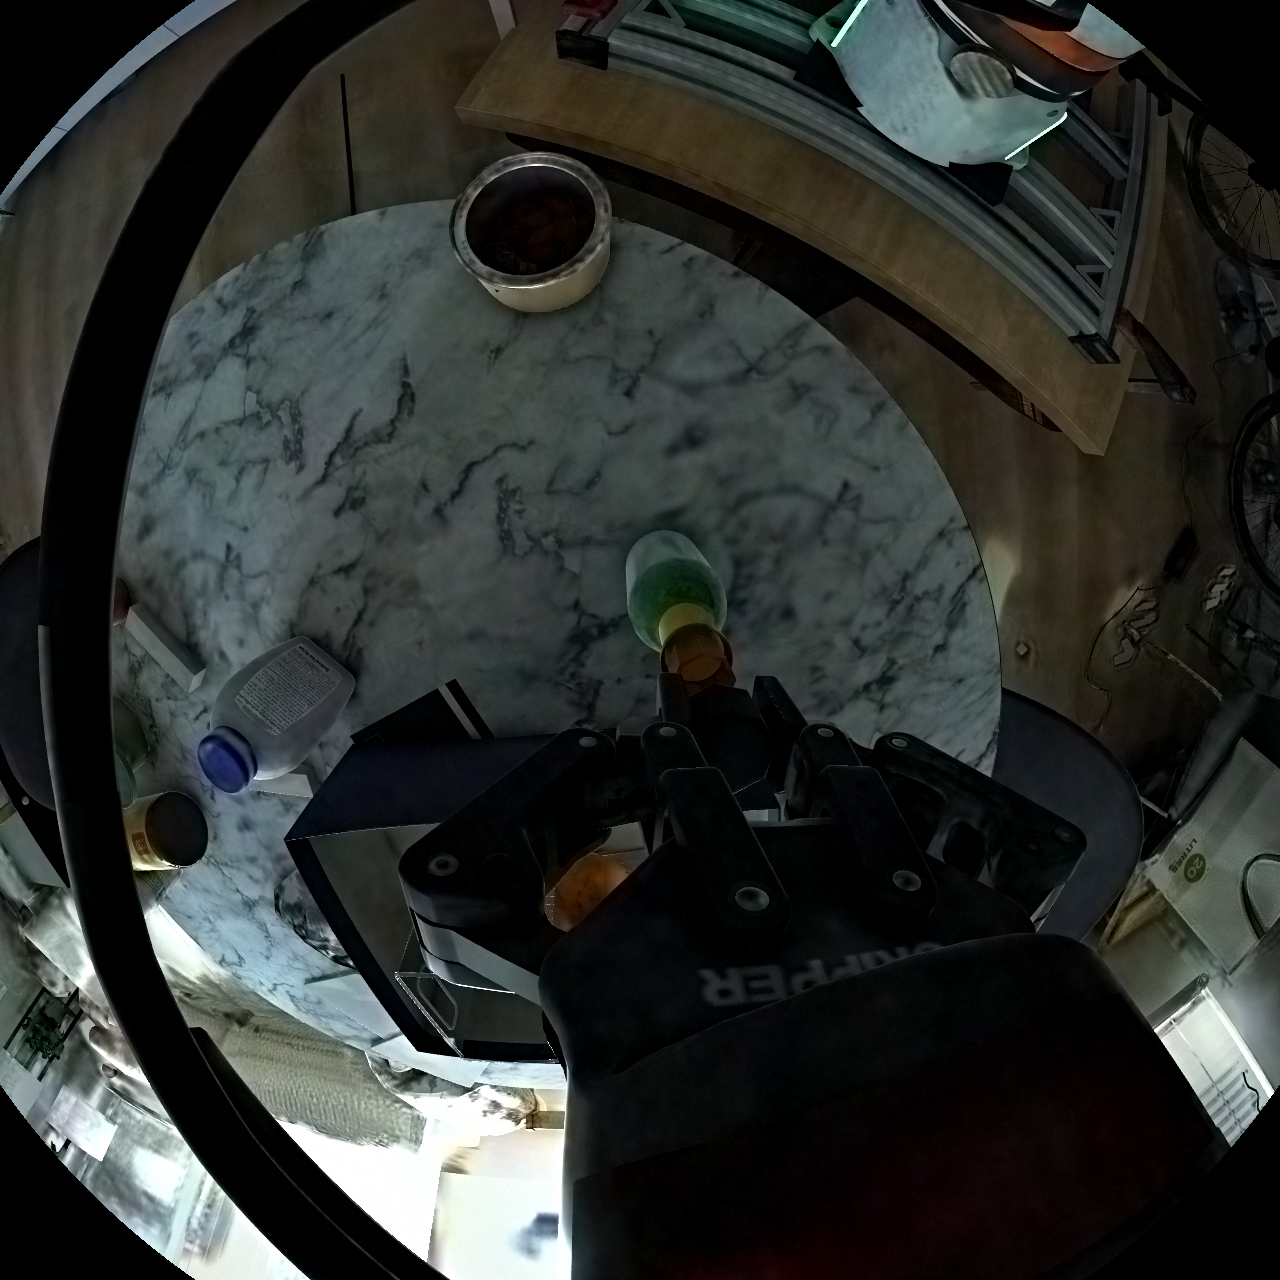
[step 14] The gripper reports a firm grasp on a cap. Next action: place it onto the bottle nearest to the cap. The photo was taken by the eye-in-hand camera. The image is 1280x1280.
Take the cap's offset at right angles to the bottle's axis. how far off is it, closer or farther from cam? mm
farther, 4.2 mm

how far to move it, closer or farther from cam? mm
closer, 4.2 mm
